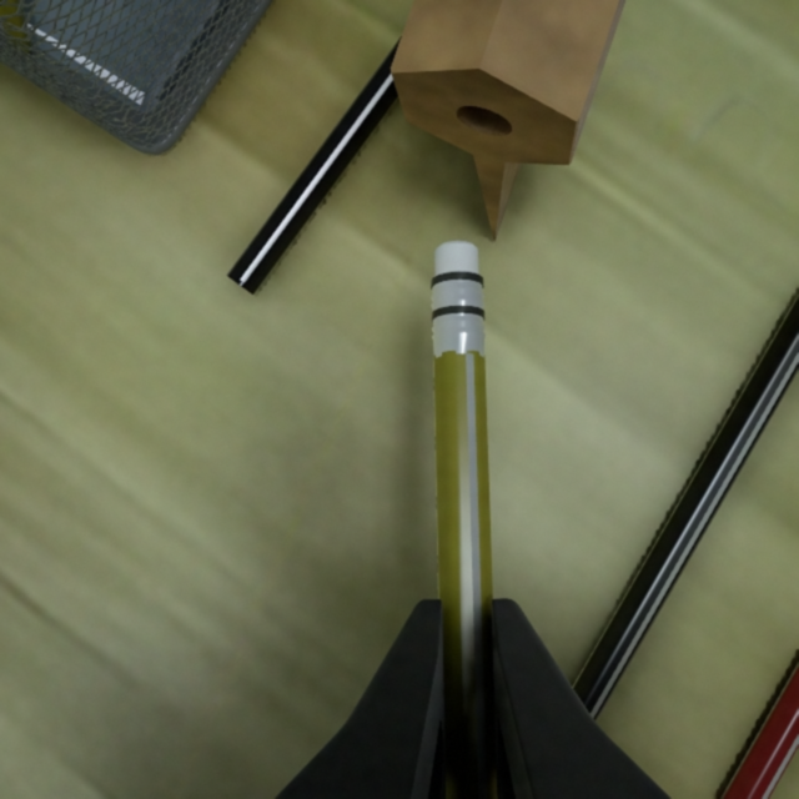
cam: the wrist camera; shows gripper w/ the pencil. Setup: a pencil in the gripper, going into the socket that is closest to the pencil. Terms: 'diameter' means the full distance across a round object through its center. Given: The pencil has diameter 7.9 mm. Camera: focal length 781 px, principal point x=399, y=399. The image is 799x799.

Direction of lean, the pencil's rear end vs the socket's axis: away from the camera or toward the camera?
Toward
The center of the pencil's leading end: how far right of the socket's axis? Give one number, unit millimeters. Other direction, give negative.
+2.2
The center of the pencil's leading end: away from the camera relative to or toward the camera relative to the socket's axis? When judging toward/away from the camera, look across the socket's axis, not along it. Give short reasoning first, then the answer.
Leading end at x=456, y=247, socket at x=484, y=121
Gap along the axis ≈ 17.8 mm
Pushed straight in, it lands at x=493, y=137
Its miss has a component of 12.6 px away from the camera
Scale that way ≈ 2.66 px/mm
Offset = 12.6 / 2.66 = 4.7 mm
=> Away
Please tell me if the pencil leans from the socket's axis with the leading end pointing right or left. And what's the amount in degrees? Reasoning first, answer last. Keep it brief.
Leading end at x=456, y=247
50 mm back along its center line: x=465, y=584
If it were straight, that would be at x=349, y=560
The difference has a component of 113.4 px right
At about 6.89 px/mm, that's 113.4 / 6.89 = 16.5 mm
Its rear end leans asin(16.5 / 50) = 19° that way, so its leading end points left
=> Left, 19°
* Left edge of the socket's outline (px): x=455, y=111
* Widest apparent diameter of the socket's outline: 58 px
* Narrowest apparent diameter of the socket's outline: 24 px
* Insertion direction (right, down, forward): [0.32, -0.95, 0.03]
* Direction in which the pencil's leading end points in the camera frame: [-0.01, -0.98, 0.18]
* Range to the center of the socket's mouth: 12.2 cm
